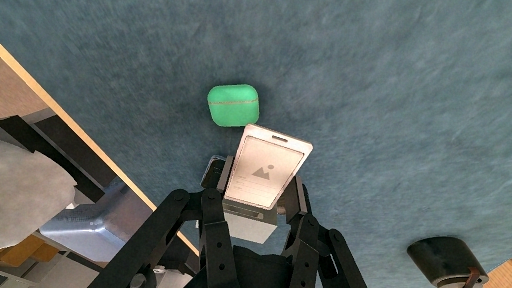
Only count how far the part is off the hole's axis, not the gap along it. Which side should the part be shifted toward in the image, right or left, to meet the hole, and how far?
Left, 7.7 mm
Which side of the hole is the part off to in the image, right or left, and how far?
Right, 7.7 mm
